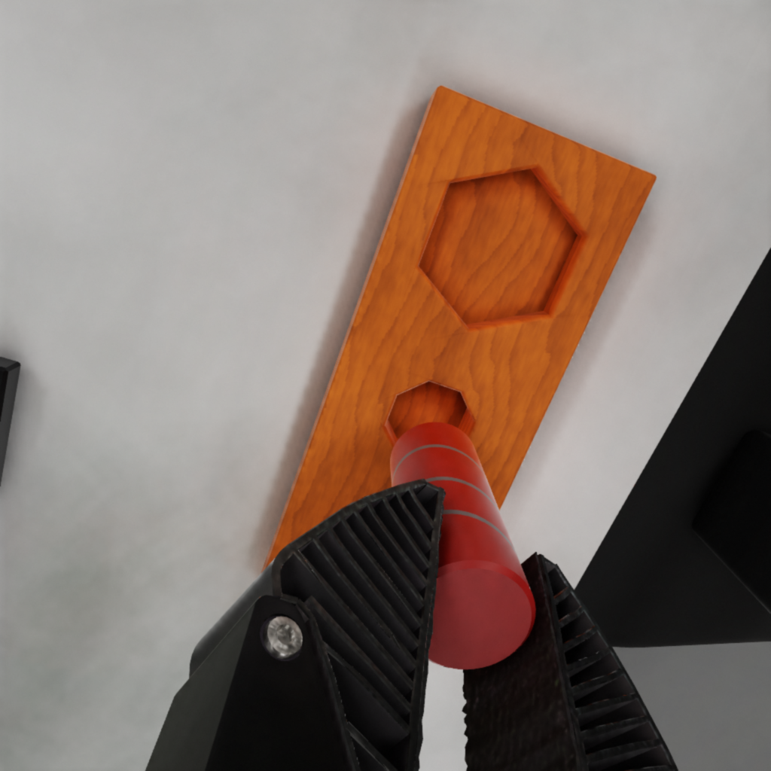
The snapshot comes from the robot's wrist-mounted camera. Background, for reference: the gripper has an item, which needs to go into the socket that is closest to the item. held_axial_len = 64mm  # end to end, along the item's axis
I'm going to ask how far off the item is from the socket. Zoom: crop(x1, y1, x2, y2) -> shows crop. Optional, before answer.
crop(270, 300, 610, 640)
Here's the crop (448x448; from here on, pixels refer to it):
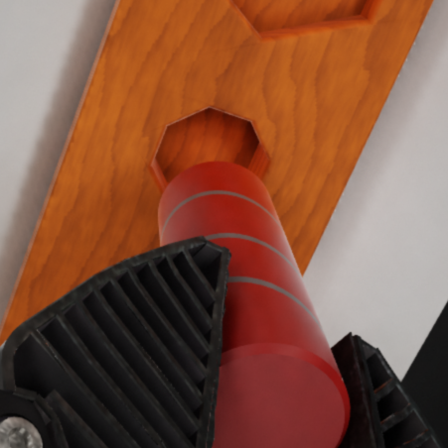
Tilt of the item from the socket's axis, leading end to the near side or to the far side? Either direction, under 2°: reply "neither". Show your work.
Leading end at (214, 211)
50 mm back along its center line: (248, 358)
If it were straight, that would be at (251, 351)
The difference has a component of 6.3 px to the far side
At about 5.64 px/mm, that's 6.3 / 5.64 = 1.1 mm
Its tail end leans asin(1.1 / 50) = 1° that way, so its leading end points to the near side
Final answer: neither
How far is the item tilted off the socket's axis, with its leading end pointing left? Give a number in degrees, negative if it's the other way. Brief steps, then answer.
Leading end at (214, 211)
50 mm back along its center line: (248, 358)
If it were straight, that would be at (251, 351)
The difference has a component of 4.3 px left
At about 6.62 px/mm, that's 4.3 / 6.62 = 0.6 mm
Its tail end leans asin(0.6 / 50) = 1° that way, so its leading end points right
Final answer: -1
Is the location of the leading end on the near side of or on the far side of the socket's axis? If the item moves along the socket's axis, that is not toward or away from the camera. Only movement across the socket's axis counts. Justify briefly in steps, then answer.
Leading end at (214, 211), socket at (210, 164)
Gap along the axis ≈ 20.9 mm
Pushed straight in, it lands at (204, 174)
Its miss has a component of 7.7 px to the far side
Scale that way ≈ 3.93 px/mm
Offset = 7.7 / 3.93 = 2.0 mm
Final answer: far side
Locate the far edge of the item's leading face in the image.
(228, 259)
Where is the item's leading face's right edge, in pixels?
(270, 197)
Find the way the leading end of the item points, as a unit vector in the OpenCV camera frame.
[-0.03, -0.33, 0.94]
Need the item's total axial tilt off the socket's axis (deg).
1°
